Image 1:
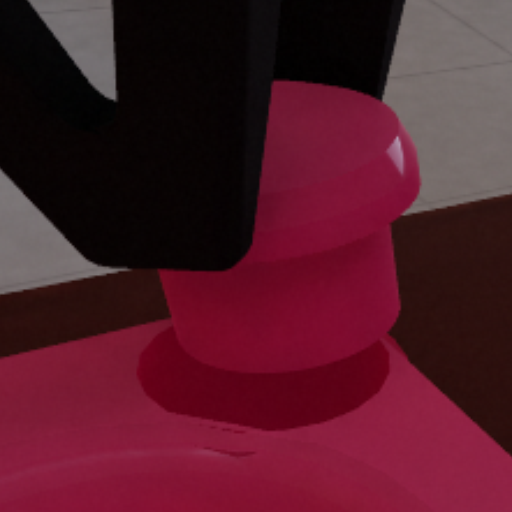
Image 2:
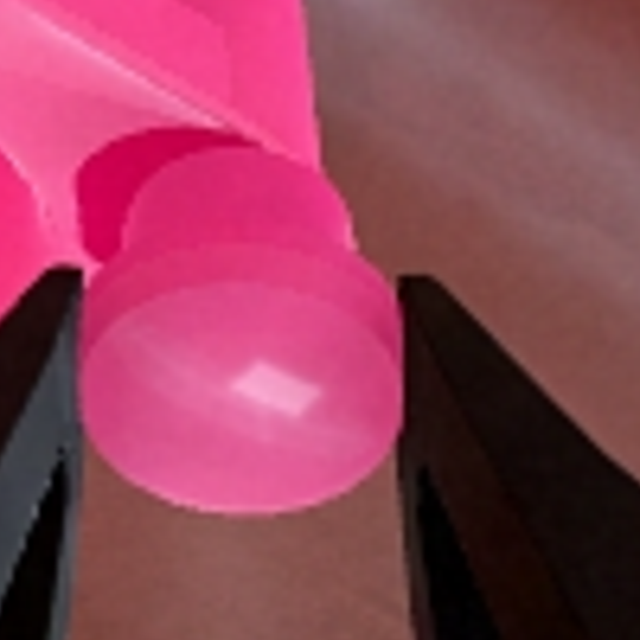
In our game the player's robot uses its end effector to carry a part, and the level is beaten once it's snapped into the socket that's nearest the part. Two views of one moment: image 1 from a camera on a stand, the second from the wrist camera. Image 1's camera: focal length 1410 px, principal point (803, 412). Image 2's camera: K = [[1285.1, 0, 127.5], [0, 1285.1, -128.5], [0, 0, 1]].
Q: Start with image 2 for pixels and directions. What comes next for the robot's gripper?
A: Tilt the part's tail end 7° away from the viewer, pivoting on its leading end. Move the part 0.51 cm to the left. Then push it straight in.
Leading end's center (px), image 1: (290, 315)
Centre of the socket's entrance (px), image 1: (267, 363)
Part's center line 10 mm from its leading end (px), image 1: (273, 229)
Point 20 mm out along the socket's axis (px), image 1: (256, 184)
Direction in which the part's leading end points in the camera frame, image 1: [-0.03, 0.83, 0.56]
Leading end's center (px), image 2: (237, 237)
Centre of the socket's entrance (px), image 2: (184, 212)
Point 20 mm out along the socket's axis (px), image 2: (185, 391)
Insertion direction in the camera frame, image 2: [0.04, -0.55, 0.83]
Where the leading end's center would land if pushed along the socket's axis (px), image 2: (236, 214)
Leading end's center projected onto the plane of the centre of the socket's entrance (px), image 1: (291, 339)
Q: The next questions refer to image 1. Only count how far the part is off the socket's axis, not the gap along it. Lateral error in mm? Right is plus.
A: 2.5 mm
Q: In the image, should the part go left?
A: Yes
